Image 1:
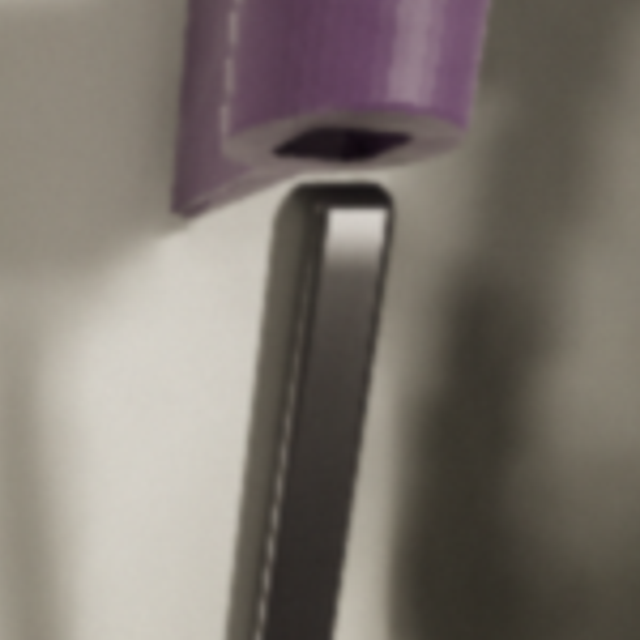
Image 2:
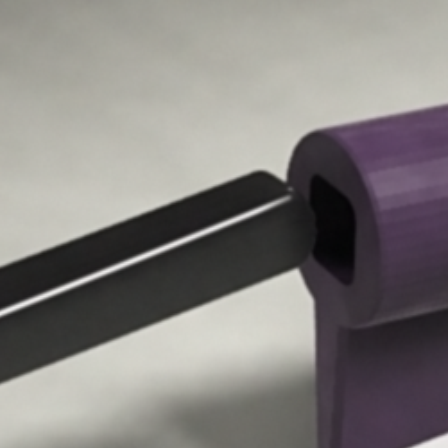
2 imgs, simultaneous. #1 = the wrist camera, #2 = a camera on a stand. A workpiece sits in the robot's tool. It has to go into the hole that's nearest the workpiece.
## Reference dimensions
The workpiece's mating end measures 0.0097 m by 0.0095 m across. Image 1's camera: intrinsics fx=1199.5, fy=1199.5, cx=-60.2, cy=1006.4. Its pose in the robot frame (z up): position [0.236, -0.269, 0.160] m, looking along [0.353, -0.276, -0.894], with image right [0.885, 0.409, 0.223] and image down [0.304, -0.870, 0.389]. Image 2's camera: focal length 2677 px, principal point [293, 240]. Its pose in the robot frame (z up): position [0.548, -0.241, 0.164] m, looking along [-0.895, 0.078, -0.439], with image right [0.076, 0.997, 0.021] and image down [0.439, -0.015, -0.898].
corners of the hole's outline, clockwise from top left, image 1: [262, 154], [318, 125], [424, 135], [360, 163]

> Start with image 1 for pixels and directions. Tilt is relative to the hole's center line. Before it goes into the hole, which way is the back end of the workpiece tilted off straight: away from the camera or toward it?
The back end is tilted 8° away from the camera.
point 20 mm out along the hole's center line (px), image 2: [167, 265]
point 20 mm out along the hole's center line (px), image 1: [310, 383]

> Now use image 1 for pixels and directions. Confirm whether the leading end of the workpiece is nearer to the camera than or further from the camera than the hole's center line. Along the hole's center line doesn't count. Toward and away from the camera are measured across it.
nearer

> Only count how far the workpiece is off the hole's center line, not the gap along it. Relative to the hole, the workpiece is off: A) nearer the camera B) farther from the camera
A
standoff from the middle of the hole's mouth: 3.4 mm
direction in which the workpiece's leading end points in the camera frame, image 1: [-0.01, -0.85, -0.52]
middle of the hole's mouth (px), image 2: [331, 230]
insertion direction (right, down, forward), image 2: [0.88, -0.19, 0.43]
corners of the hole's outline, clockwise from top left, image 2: [310, 167], [356, 204], [353, 293], [307, 254]
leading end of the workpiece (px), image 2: [299, 210]
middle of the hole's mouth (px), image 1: [340, 145]
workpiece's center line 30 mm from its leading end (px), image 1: [291, 523]
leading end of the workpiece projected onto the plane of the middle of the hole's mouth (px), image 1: [343, 137]

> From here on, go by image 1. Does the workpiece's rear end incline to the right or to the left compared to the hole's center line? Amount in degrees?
left, 1°
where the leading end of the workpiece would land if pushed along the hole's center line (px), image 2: [327, 204]
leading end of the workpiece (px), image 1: [337, 181]
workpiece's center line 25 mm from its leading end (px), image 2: [98, 287]

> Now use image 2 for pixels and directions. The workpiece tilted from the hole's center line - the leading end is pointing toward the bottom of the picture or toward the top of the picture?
up
